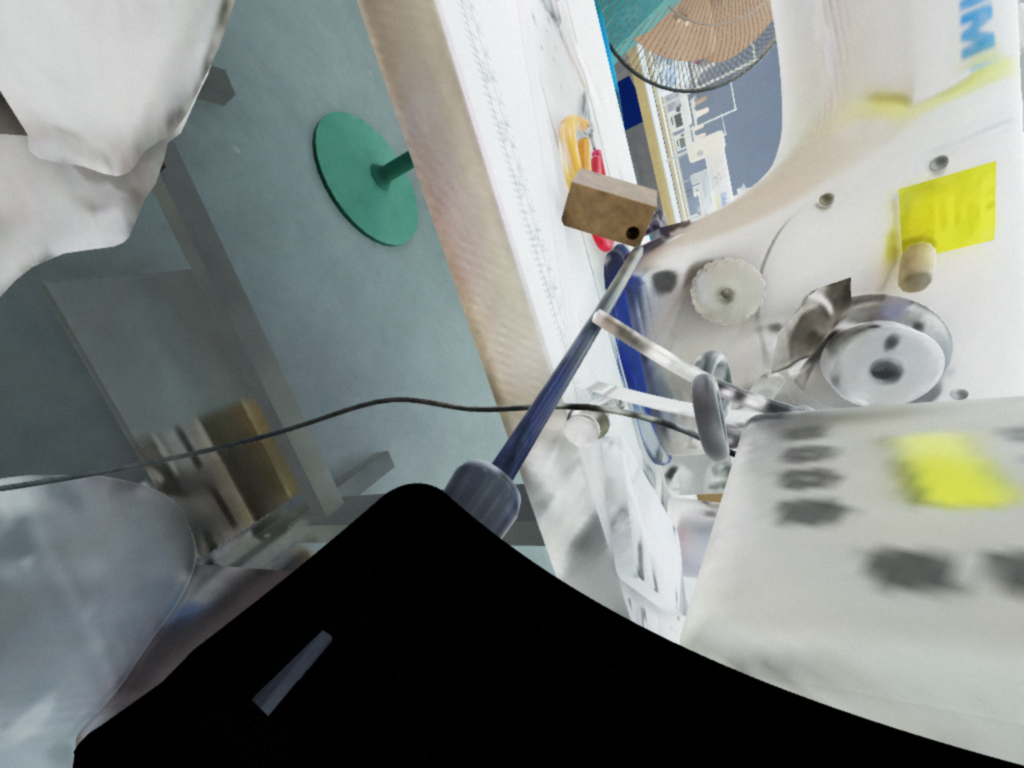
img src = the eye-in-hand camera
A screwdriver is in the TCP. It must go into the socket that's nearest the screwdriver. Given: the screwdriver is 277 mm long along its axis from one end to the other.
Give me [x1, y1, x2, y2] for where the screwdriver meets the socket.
[570, 190, 670, 290]
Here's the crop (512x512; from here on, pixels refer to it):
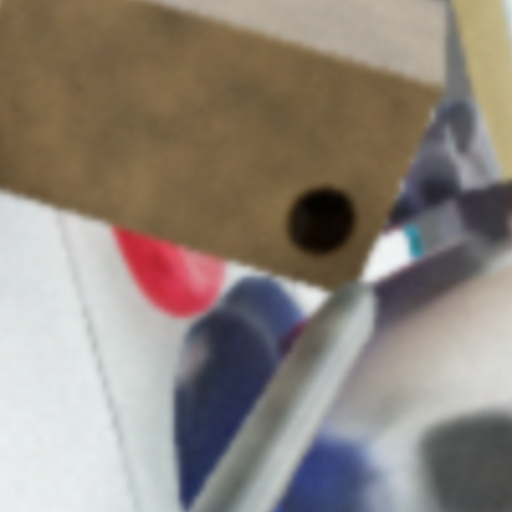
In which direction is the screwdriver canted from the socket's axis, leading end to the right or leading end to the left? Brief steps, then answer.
Leading end at (363, 287)
50 mm back along its center line: (264, 438)
If it were straight, that would be at (344, 482)
The difference has a component of 85.4 px to the left
At about 10.87 px/mm, that's 85.4 / 10.87 = 7.9 mm
Its back end leans asin(7.9 / 50) = 9° that way, so its leading end points to the right
=> right
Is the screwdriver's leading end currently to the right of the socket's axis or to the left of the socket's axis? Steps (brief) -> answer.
Leading end at (363, 287), socket at (321, 222)
Gap along the axis ≈ 2.0 mm
Pushed straight in, it lands at (363, 280)
Its miss has a component of 49.5 px to the right
Scale that way ≈ 9.19 px/mm
Offset = 49.5 / 9.19 = 5.4 mm
=> right
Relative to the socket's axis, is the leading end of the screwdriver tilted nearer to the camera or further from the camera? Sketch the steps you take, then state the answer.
Leading end at (363, 287)
50 mm back along its center line: (264, 438)
If it were straight, that would be at (344, 482)
The difference has a component of 37.6 px nearer to the camera
At about 9.89 px/mm, that's 37.6 / 9.89 = 3.8 mm
Its back end leans asin(3.8 / 50) = 4° that way, so its leading end points further from the camera
=> further
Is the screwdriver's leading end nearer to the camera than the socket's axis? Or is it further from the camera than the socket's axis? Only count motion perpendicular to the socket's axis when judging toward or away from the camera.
further
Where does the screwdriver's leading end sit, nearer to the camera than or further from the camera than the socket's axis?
further
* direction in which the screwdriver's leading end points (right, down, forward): [0.42, -0.54, 0.73]
